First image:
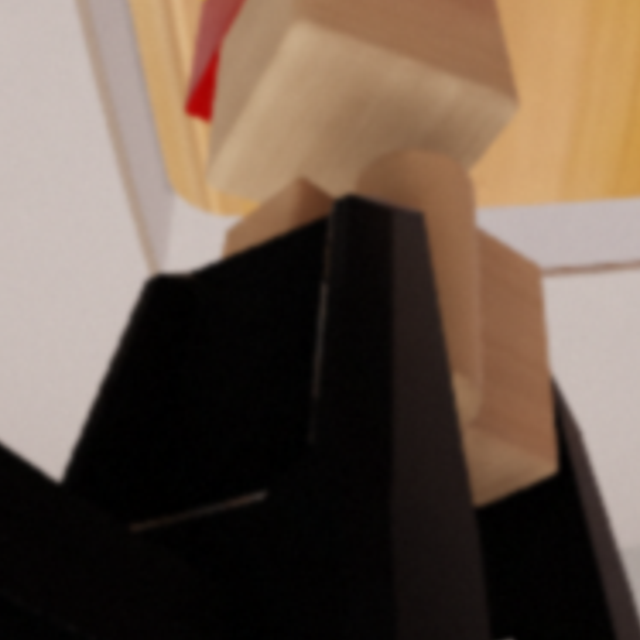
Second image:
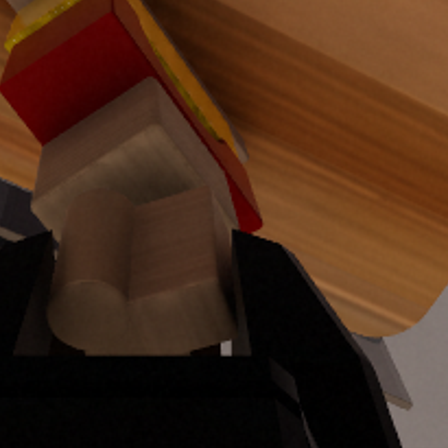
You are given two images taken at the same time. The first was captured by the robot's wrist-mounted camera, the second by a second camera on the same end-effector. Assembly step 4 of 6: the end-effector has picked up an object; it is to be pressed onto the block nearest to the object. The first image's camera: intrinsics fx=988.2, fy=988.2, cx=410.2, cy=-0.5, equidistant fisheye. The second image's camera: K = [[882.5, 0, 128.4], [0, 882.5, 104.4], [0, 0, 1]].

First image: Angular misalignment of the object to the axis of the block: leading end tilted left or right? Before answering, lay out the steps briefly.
Leading end at (385, 248)
10 mm back along its center line: (381, 322)
If it were straight, that would be at (389, 323)
The difference has a component of 8.0 px left
At about 9.85 px/mm, that's 8.0 / 9.85 = 0.8 mm
Its rear end leans asin(0.8 / 10) = 5° that way, so its leading end points right
Final answer: Right
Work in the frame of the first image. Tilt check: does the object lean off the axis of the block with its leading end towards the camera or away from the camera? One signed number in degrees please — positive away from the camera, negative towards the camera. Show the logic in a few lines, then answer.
Leading end at (385, 248)
10 mm back along its center line: (381, 322)
If it were straight, that would be at (389, 323)
The difference has a component of 0.9 px towards the camera
At about 5.55 px/mm, that's 0.9 / 5.55 = 0.2 mm
Its rear end leans asin(0.2 / 10) = 1° that way, so its leading end points away from the camera
Final answer: 1
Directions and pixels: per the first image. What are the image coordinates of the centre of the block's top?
(357, 153)
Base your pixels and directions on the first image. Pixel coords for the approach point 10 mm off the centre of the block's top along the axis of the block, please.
(359, 216)
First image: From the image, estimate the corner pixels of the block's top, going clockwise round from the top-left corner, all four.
(295, 24), (525, 110), (408, 254), (200, 190)
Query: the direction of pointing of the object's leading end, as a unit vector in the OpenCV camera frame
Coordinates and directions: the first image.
[0.02, -0.58, 0.81]
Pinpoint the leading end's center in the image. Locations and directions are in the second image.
(145, 255)
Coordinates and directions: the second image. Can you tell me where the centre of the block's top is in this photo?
(136, 224)
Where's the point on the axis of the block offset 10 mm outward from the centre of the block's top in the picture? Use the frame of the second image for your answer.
(137, 252)
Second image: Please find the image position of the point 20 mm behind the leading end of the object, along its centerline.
(142, 332)
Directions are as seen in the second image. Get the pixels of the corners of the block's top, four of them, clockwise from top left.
(26, 208), (158, 124), (244, 240), (116, 317)
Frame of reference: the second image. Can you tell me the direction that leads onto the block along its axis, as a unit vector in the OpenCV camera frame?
[-0.01, -0.36, 0.93]
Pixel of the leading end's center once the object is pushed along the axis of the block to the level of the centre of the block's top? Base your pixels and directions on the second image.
(143, 213)
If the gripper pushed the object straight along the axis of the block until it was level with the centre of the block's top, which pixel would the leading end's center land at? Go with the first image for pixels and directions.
(380, 152)
